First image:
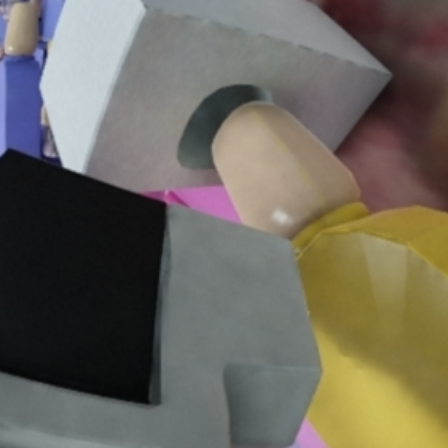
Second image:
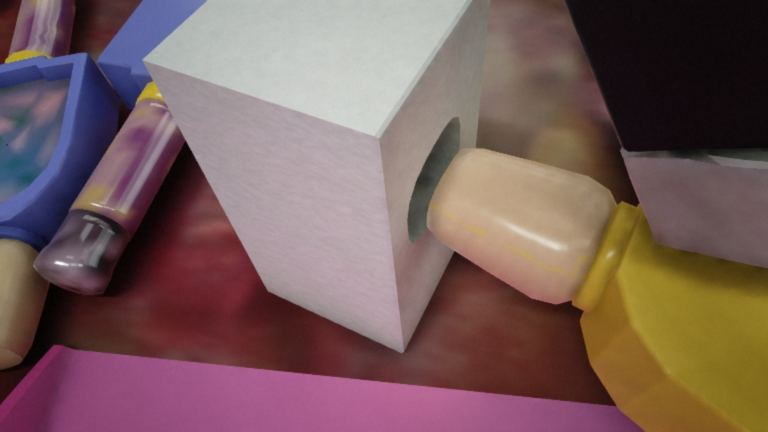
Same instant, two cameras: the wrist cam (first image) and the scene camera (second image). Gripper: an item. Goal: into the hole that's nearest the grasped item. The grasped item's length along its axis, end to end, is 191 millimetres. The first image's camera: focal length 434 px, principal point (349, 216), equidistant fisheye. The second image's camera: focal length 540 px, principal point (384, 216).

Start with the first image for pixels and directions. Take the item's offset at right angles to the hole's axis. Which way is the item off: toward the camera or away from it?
Away from the camera, 2.2 mm.

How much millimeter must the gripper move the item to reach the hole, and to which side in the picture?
4.0 mm to the left

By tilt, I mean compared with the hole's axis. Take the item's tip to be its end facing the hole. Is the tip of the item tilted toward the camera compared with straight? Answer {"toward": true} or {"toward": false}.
{"toward": true}

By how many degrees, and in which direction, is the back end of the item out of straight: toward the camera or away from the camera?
4°, away from the camera
